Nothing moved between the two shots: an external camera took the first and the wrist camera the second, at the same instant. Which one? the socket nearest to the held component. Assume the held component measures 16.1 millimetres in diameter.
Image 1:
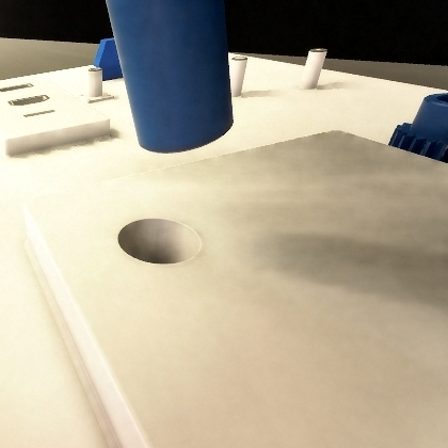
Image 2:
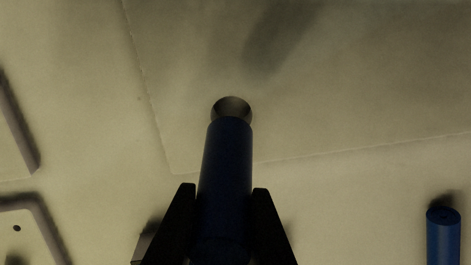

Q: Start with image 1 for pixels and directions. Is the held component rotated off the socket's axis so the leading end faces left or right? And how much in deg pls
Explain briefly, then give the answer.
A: Leading end at (183, 132)
20 mm back along its center line: (165, 13)
If it were straight, that would be at (198, 4)
The difference has a component of 32.8 px left
At about 7.02 px/mm, that's 32.8 / 7.02 = 4.7 mm
Its back end leans asin(4.7 / 20) = 14° that way, so its leading end points right
So: Right, 14°
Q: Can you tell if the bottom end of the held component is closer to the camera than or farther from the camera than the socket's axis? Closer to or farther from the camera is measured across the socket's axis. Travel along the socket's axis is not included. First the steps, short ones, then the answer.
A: Image 1: leading end at (183, 132), socket at (158, 238)
Image 2: leading end at (229, 133), socket at (231, 115)
Let g be the gap along the axis, d the offset away from image 1's camera, and s the offset to the right in image 1
s ≈ 2.7 mm
In image 1 it looks 19.6 mm out along the axis: 0.82 g + 0.57 d - 0.01 s = 19.6
In image 2 it looks -0.1 mm across the axis (right is positive): -0.94 d + 0.34 s = -0.1
Solving: g = 23.2 mm, d = 1.1 mm
So: Farther
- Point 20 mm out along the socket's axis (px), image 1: (166, 151)
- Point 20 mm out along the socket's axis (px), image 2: (229, 137)
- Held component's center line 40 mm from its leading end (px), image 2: (221, 227)
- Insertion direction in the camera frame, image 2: [0.02, -0.42, 0.91]
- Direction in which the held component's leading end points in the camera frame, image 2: [0.04, -0.63, 0.77]
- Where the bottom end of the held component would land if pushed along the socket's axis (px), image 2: (231, 108)
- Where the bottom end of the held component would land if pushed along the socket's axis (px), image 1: (171, 237)
